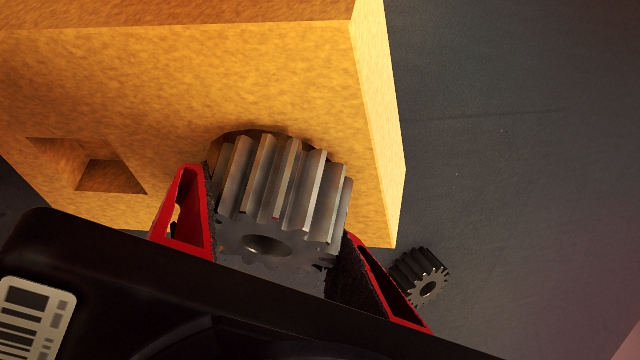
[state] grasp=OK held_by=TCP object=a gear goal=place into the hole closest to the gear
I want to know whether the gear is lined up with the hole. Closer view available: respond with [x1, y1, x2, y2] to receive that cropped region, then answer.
[180, 20, 460, 300]
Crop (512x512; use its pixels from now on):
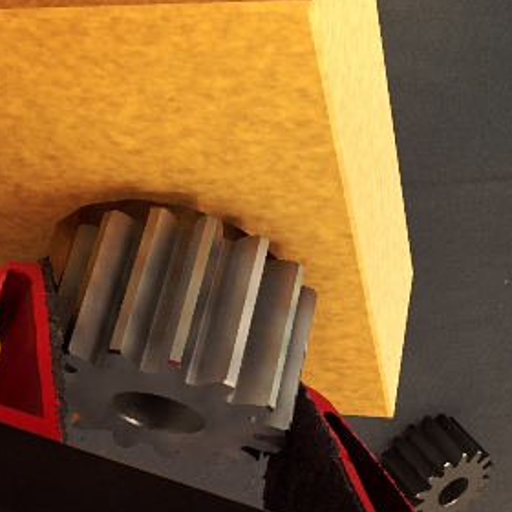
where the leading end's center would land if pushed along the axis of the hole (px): [196, 265]

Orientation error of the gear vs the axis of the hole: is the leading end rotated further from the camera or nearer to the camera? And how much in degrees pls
nearer, 6 deg

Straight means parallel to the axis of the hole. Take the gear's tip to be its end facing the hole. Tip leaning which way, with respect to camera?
Toward the camera.
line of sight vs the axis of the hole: 57 deg

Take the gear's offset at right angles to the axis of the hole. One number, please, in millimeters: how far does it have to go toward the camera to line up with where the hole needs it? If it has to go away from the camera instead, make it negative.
-7.3 mm

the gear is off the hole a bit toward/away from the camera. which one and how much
toward, 7.3 mm
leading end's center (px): [193, 276]
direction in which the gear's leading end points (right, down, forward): [0.20, -0.86, 0.46]
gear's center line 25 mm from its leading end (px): [157, 412]
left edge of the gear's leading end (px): [70, 243]
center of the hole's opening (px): [169, 282]
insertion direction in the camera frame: [0.19, -0.81, 0.55]
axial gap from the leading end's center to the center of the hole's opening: 2.4 mm

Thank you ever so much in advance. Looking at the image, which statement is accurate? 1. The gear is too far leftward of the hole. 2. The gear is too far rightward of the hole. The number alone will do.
2
